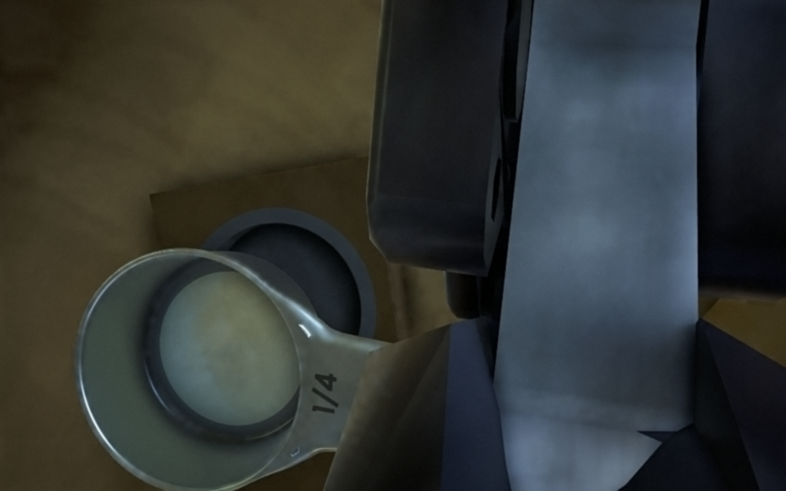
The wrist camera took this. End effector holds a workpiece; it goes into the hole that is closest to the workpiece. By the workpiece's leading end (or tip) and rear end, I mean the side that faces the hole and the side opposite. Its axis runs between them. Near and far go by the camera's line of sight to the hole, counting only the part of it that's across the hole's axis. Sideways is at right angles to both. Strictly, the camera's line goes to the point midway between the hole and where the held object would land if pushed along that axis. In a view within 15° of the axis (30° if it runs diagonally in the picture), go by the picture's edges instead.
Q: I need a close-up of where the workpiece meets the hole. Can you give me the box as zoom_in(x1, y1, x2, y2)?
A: zoom_in(20, 111, 400, 491)
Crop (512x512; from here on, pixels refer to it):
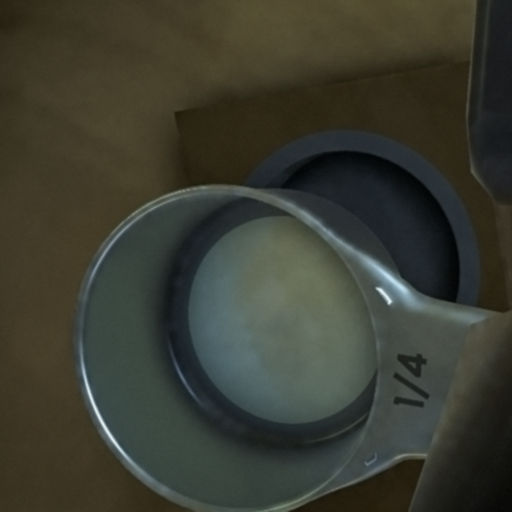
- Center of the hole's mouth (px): (346, 266)
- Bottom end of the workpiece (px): (286, 319)
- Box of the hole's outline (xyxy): [240, 151, 458, 380]
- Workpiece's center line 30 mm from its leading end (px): (209, 361)
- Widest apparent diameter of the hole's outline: 233 px
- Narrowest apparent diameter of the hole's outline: 216 px
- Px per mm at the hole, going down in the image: 4.1
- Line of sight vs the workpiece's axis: 28°
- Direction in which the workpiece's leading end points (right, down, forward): [0.19, -0.08, 0.98]
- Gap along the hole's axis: 36.2 mm
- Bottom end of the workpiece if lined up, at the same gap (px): (279, 298)
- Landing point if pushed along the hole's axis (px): (352, 284)
